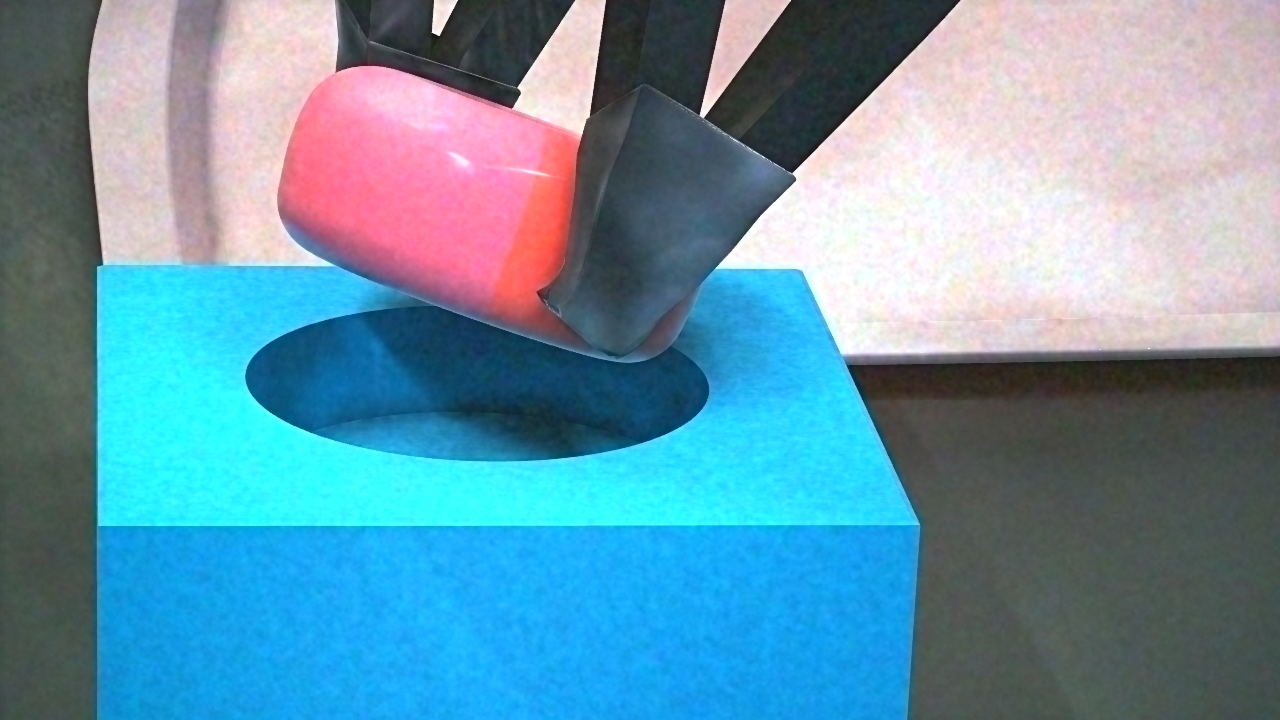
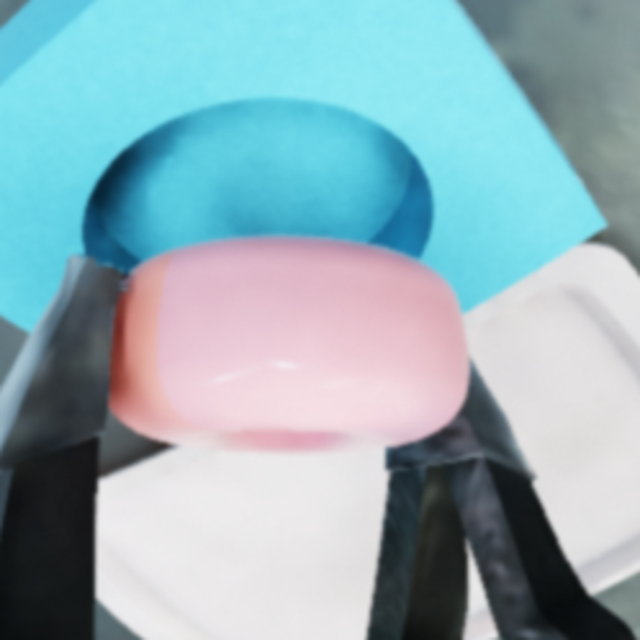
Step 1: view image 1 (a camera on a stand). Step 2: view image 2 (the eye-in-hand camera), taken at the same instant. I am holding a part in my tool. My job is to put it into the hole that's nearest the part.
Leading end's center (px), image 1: [463, 305]
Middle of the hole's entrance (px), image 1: [477, 379]
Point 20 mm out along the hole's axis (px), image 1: [482, 238]
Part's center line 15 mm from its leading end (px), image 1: [501, 200]
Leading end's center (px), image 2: [285, 285]
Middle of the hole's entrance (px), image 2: [260, 242]
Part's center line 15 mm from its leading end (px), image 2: [284, 372]
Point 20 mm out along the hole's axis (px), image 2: [273, 332]
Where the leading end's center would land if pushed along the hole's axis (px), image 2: [278, 243]
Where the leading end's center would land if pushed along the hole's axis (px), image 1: [461, 373]
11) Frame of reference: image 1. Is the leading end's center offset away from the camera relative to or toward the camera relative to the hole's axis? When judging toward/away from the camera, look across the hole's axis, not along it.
Away
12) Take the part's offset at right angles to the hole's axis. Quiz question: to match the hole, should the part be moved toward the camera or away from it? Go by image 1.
Toward it
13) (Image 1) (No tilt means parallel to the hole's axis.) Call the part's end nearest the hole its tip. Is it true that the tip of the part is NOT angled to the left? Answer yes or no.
no
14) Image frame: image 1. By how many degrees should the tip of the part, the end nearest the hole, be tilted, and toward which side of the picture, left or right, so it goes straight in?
17.8° to the right
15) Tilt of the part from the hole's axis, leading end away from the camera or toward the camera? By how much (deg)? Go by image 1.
Toward, 15.0 degrees
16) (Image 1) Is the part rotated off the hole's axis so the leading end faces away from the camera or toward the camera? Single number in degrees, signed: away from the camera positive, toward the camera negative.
-15.0
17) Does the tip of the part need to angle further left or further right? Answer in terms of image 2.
Further left
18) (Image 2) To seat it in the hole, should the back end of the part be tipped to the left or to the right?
right
